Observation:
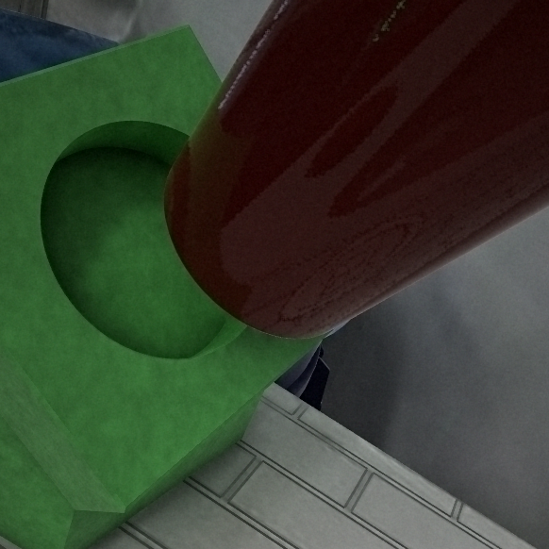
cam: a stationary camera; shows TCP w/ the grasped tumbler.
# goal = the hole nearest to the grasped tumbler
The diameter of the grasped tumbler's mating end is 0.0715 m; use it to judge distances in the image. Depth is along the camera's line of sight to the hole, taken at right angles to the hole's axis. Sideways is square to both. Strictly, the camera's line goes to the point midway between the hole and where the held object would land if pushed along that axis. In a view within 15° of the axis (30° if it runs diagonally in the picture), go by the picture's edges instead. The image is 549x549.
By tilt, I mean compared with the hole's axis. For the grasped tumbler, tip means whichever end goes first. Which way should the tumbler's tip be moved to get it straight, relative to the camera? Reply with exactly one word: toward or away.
away
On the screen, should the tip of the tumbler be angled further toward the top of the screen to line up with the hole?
Yes
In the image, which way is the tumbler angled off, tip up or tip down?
Tip down
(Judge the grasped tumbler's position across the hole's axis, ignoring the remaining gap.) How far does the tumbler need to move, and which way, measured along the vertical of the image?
14.5 mm toward the top
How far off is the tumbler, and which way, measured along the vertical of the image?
14.5 mm toward the bottom
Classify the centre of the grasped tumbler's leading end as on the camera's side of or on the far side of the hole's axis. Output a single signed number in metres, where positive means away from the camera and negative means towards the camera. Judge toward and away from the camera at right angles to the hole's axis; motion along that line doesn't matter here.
+0.0157
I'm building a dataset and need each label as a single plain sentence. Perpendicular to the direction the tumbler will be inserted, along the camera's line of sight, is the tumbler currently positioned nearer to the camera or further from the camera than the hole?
It is positioned further from the camera.
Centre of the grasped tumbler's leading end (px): [266, 239]
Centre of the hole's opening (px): [167, 239]
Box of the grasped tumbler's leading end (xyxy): [162, 143, 353, 340]
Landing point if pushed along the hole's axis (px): [226, 259]
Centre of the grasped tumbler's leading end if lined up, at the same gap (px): [205, 215]
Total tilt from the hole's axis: 14.0 deg
